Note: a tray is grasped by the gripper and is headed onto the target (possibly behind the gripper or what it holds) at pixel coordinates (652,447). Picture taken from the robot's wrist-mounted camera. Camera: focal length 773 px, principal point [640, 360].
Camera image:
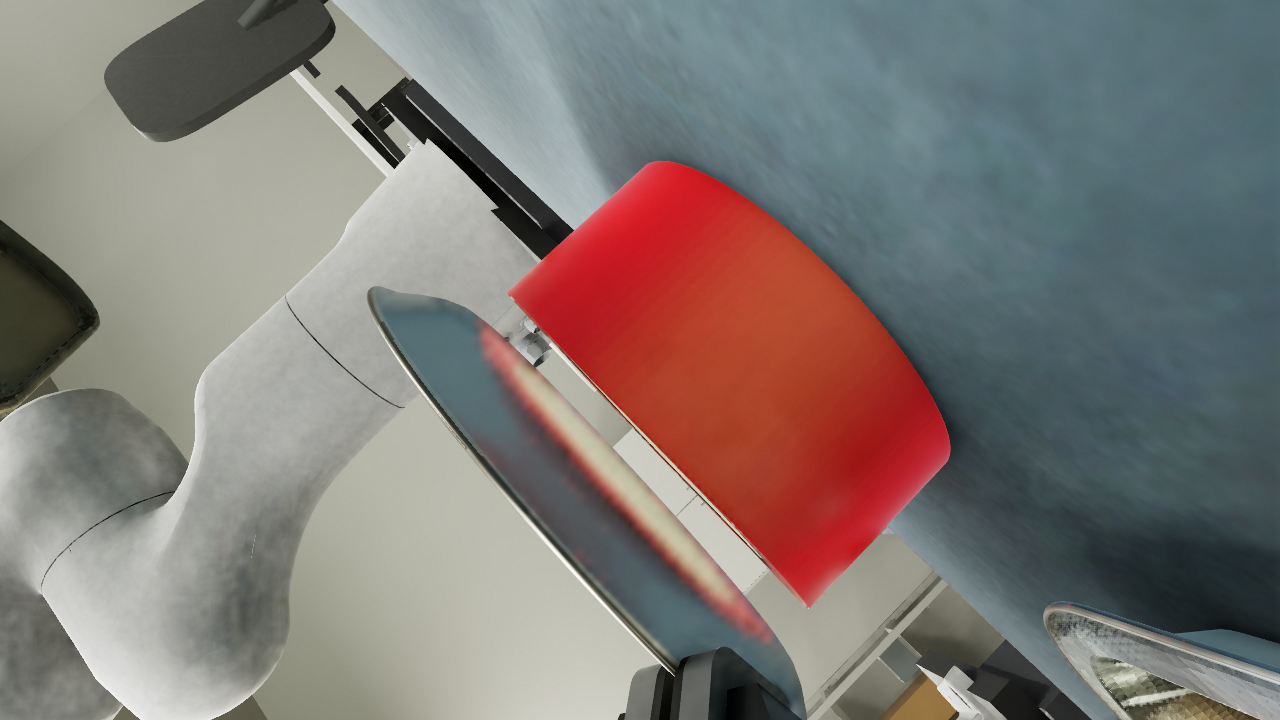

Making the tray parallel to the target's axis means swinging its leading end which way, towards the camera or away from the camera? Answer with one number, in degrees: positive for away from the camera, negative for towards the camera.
+1
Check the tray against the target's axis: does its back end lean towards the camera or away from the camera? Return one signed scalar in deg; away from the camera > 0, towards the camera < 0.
+1
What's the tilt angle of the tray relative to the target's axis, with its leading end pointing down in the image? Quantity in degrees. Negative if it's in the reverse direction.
+1
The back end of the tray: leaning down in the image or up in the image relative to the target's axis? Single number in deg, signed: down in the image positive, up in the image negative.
-1
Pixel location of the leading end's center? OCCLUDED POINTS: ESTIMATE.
[628, 476]
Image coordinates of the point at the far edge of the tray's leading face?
[634, 469]
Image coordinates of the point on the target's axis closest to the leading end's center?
[626, 472]
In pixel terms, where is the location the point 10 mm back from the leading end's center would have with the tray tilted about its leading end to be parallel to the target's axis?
[597, 506]
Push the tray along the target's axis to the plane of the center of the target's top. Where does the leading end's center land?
[655, 450]
